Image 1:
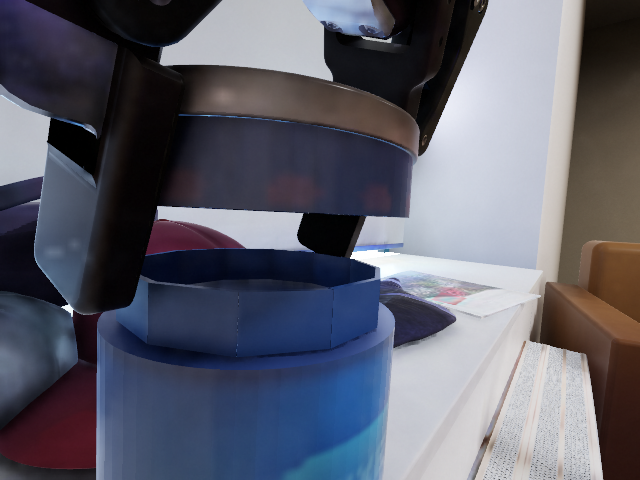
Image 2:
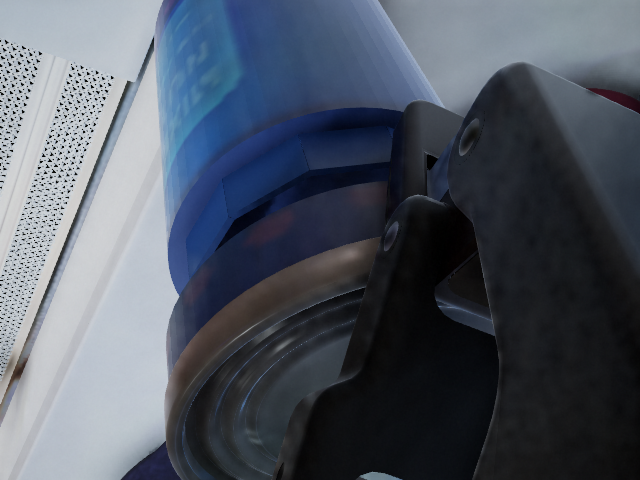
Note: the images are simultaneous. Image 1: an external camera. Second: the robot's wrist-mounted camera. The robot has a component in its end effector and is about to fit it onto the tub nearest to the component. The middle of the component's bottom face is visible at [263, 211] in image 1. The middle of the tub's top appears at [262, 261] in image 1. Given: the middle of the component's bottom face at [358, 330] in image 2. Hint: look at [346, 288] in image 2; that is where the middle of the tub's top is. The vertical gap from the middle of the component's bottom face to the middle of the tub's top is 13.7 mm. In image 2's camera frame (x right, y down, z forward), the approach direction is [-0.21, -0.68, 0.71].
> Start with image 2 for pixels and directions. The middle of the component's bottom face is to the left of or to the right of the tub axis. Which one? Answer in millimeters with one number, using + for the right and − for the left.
-0.2

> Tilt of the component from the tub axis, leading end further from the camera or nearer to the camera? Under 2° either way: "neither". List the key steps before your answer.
Leading end at [358, 330]
10 mm back along its center line: [372, 371]
If it were straight, that would be at [372, 372]
The difference has a component of 0.1 px nearer to the camera
At about 3.02 px/mm, that's 0.1 / 3.02 = 0.0 mm
Its back end leans asin(0.0 / 10) = 0° that way
Answer: neither

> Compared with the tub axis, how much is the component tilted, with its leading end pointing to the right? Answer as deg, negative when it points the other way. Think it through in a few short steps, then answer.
Leading end at [358, 330]
10 mm back along its center line: [372, 371]
If it were straight, that would be at [372, 372]
The difference has a component of 0.2 px to the right
At about 5.44 px/mm, that's 0.2 / 5.44 = 0.0 mm
Its back end leans asin(0.0 / 10) = 0° that way
Answer: 0

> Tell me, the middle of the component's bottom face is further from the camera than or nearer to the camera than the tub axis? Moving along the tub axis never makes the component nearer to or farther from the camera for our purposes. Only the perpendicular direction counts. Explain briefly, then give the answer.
Image 2: leading end at [358, 330], tub at [346, 288]
Image 1: leading end at [263, 211], tub at [262, 261]
Let g be the gap along the axis, d the offset away from image 2's camera, and s the offset to the right in image 2
s ≈ -0.2 mm
In image 2 it looks 8.5 mm out along the axis: 0.76 g + 0.65 d = 8.5
In image 1 it looks 13.1 mm out along the axis: 0.99 g + 0.15 d + 0.01 s = 13.1
Solving: g = 13.7 mm, d = -2.9 mm
Answer: Nearer
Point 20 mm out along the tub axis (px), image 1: [264, 187]
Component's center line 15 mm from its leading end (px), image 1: [265, 152]
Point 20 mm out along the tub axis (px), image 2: [371, 364]
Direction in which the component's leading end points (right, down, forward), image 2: [-0.21, -0.67, 0.71]
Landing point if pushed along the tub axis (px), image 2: [342, 279]
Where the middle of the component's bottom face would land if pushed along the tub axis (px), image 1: [261, 263]

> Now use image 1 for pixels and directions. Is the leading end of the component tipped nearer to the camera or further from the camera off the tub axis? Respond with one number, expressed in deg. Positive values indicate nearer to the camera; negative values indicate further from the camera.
0

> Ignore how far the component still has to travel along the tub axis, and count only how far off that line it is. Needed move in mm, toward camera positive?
-3.1 mm
